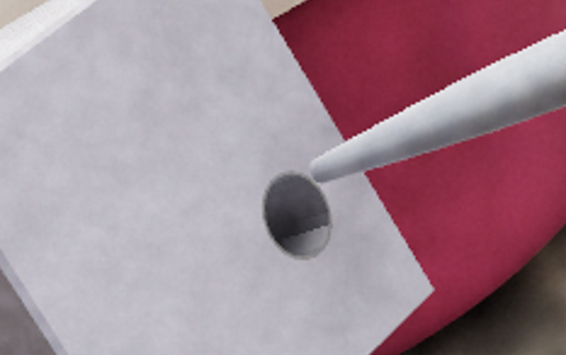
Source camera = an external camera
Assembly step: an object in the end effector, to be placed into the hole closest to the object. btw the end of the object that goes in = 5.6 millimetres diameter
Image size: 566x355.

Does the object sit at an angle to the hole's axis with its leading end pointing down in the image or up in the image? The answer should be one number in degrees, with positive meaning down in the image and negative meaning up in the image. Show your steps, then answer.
Leading end at (319, 171)
20 mm back along its center line: (488, 101)
If it were straight, that would be at (489, 111)
The difference has a component of 10.4 px up in the image
At about 11.99 px/mm, that's 10.4 / 11.99 = 0.9 mm
Its back end leans asin(0.9 / 20) = 3° that way, so its leading end points down in the image
So: 3

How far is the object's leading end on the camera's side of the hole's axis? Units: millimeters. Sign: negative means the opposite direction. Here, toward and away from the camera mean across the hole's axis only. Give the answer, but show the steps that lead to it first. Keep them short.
Leading end at (319, 171), hole at (297, 215)
Gap along the axis ≈ 2.9 mm
Pushed straight in, it lands at (297, 178)
Its miss has a component of 12.1 px farther from the camera
Scale that way ≈ 7.86 px/mm
Offset = 12.1 / 7.86 = 1.5 mm
So: -1.5

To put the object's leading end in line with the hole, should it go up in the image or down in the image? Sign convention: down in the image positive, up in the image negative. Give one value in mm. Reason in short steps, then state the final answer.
Leading end at (319, 171), hole at (297, 215)
Gap along the axis ≈ 2.9 mm
Pushed straight in, it lands at (297, 178)
Its miss has a component of 34.5 px up in the image
Scale that way ≈ 10.61 px/mm
Offset = 34.5 / 10.61 = 3.3 mm
So: 3.3
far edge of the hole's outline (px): (326, 205)
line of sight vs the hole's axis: 45°
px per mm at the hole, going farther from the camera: 7.9
